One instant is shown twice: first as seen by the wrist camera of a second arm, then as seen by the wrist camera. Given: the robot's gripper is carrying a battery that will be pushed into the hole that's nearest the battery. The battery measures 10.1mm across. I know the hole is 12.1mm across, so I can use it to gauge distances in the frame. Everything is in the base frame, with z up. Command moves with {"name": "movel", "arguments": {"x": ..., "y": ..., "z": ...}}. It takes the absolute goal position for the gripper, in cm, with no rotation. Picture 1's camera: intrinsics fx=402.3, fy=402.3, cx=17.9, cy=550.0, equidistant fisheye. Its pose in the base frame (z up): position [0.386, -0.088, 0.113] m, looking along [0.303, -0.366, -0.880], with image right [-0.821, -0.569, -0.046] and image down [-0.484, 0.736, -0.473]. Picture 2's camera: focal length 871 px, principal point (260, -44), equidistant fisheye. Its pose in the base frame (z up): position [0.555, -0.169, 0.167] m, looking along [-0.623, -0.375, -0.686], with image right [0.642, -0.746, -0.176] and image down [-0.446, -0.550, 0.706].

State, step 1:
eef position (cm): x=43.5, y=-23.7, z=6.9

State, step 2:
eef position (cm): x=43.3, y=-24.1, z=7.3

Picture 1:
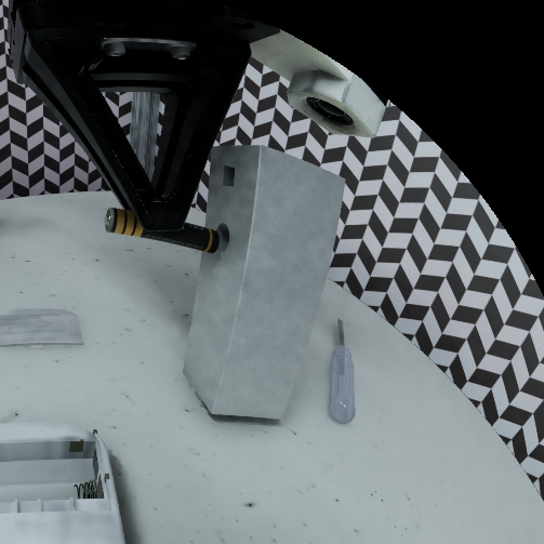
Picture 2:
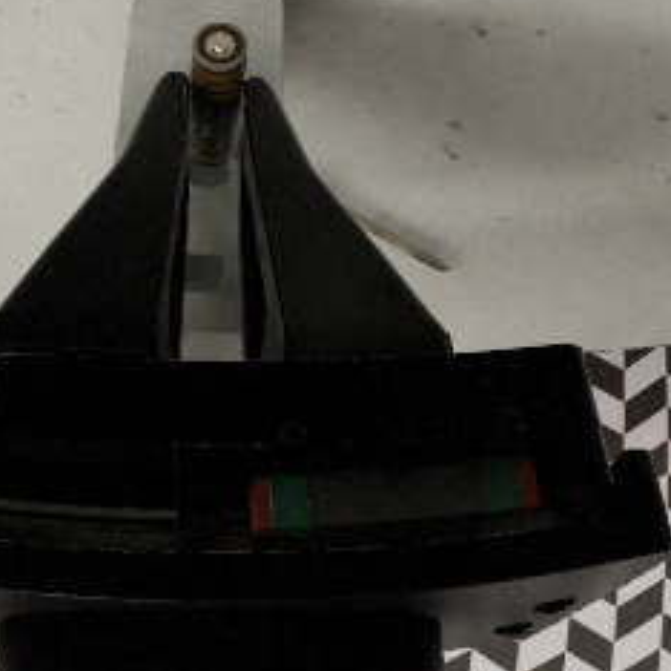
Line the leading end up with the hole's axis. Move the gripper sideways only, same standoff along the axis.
{"name": "movel", "arguments": {"x": 43.3, "y": -24.1, "z": 7.6}}

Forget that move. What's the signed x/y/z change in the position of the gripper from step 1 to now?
x=-0.2, y=-0.4, z=0.4
